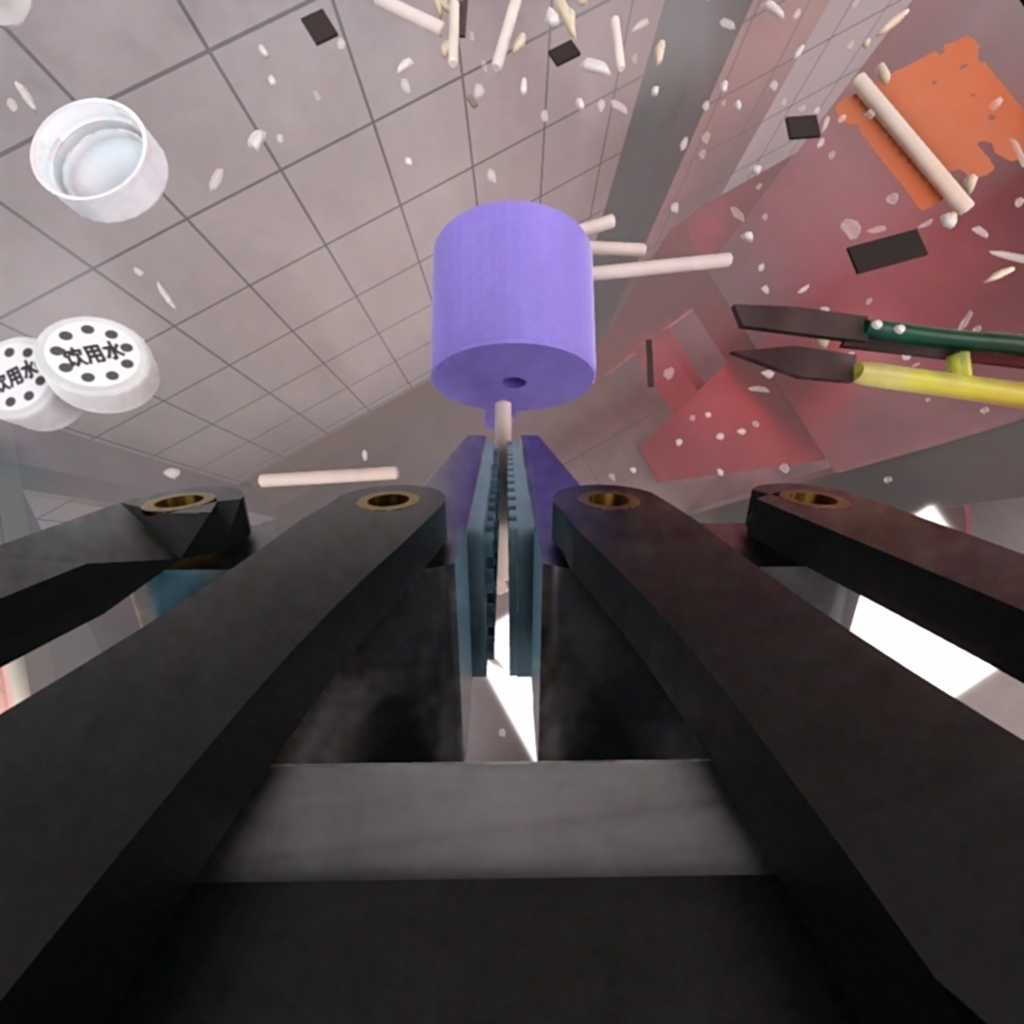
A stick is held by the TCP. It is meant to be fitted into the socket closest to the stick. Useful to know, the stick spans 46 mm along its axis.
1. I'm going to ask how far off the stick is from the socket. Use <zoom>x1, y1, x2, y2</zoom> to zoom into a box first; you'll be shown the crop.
<zoom>440, 340, 620, 520</zoom>
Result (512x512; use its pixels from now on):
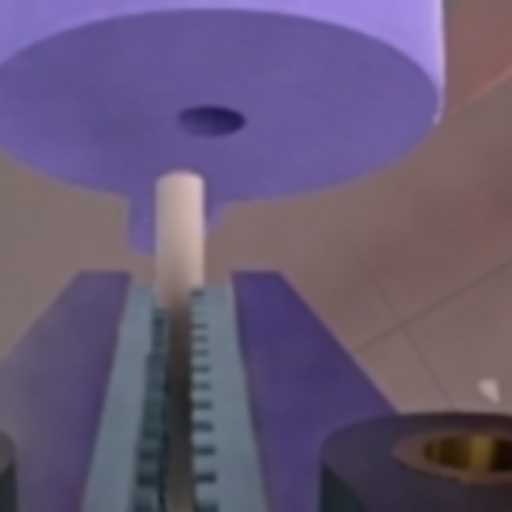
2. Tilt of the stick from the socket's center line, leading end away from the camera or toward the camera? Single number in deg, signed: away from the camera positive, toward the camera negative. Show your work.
Leading end at [179, 175]
30 mm back along its center line: [181, 504]
If it were straight, that would be at [180, 502]
The difference has a component of 4.0 px away from the camera
At about 1.4 px/mm, that's 4.0 / 1.4 = 2.9 mm
Its rear end leans asin(2.9 / 30) = 6° that way, so its leading end points toward the camera
So: -6
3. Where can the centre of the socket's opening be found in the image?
[208, 122]
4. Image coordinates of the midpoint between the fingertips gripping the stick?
[180, 413]
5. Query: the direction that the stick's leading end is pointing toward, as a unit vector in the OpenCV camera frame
[-0.01, -1.00, 0.04]
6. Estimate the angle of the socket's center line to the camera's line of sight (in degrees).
66°
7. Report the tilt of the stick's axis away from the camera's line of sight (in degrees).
74°
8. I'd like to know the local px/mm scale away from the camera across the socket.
4.5
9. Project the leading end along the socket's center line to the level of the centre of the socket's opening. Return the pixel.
[179, 122]
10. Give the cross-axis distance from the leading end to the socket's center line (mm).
2.6 mm
